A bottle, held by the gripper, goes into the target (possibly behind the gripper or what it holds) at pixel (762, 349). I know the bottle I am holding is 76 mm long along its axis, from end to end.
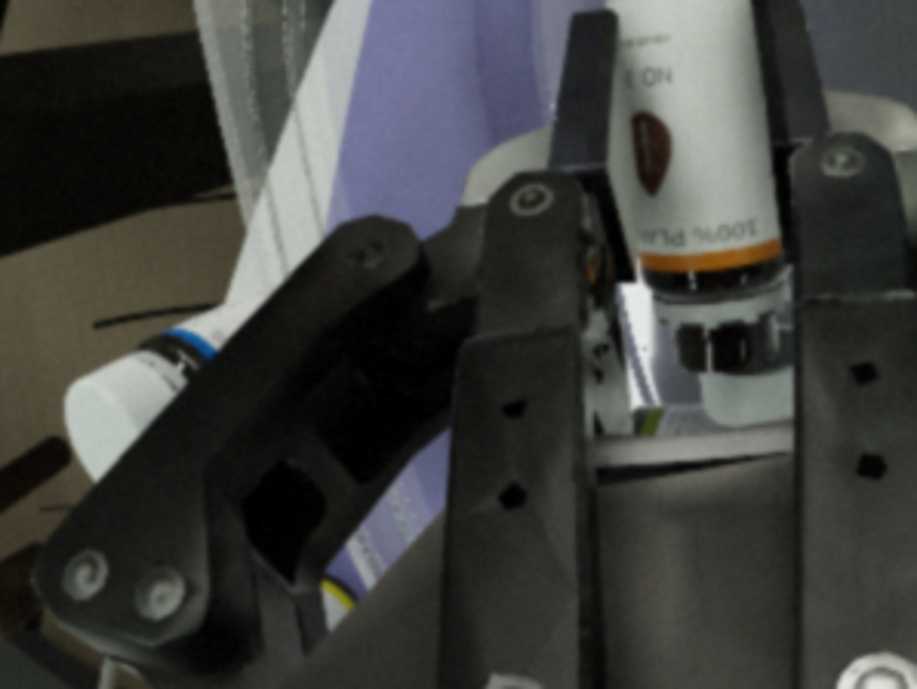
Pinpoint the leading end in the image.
(727, 356)

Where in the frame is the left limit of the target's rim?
(708, 354)

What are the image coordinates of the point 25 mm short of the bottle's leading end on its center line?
(709, 203)

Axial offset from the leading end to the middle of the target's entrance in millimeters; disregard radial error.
1 mm

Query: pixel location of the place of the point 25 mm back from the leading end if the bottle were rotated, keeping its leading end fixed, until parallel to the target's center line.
(710, 205)

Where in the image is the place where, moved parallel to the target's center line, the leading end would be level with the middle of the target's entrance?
(728, 363)

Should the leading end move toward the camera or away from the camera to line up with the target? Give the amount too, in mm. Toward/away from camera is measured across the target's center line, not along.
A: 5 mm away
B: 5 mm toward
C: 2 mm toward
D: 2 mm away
A

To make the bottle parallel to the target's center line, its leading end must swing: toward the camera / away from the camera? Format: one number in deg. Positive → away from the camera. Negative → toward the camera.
5

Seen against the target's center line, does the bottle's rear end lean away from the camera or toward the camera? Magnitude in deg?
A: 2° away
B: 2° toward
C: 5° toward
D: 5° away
D

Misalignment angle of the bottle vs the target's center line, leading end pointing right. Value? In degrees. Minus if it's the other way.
1

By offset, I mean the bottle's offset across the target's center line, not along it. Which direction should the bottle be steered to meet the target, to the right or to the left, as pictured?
It should be steered to the right.

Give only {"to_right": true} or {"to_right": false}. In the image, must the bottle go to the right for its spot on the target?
{"to_right": true}
